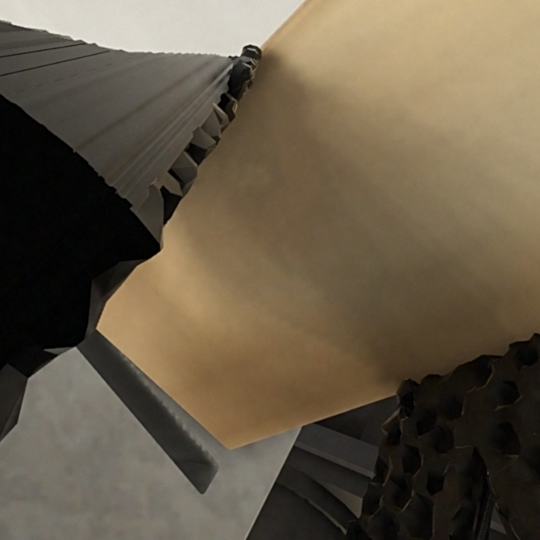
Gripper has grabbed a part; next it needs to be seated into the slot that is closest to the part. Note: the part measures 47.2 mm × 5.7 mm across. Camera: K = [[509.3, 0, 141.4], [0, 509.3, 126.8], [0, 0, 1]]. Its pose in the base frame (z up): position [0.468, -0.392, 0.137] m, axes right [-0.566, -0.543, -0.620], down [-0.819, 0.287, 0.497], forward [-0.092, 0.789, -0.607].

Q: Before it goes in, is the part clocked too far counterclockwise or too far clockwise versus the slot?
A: counterclockwise

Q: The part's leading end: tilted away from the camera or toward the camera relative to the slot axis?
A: Toward

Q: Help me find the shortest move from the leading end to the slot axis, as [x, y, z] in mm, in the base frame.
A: [-5.1, -1.1, 2.2]

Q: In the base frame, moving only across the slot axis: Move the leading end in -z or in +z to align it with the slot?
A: +z

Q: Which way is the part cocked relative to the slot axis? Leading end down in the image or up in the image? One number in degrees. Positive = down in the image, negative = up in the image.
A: 11

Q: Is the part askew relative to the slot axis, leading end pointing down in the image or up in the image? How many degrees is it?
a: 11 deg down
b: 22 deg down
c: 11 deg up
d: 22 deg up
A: a

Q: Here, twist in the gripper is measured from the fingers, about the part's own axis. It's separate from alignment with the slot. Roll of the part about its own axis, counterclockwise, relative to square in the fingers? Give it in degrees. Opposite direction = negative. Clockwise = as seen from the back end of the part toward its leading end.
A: 1

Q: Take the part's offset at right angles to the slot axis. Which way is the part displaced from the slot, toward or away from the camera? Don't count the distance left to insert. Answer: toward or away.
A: toward

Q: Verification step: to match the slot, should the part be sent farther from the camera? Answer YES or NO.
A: YES

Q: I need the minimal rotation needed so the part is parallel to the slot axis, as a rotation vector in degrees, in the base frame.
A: [-15, -3, -3]

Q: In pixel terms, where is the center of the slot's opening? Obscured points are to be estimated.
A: [130, 385]

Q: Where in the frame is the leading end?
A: [139, 352]

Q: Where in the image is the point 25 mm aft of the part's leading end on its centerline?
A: [223, 300]

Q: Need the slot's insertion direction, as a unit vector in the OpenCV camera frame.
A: [-0.42, 0.45, 0.79]

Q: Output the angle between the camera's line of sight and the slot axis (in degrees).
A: 24

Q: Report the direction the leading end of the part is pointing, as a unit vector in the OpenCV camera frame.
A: [-0.53, 0.60, 0.61]

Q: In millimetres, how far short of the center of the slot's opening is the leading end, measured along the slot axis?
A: 9 mm

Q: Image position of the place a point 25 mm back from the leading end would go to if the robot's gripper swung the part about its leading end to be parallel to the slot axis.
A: [209, 336]

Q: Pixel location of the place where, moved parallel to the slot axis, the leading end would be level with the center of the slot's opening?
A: [120, 357]
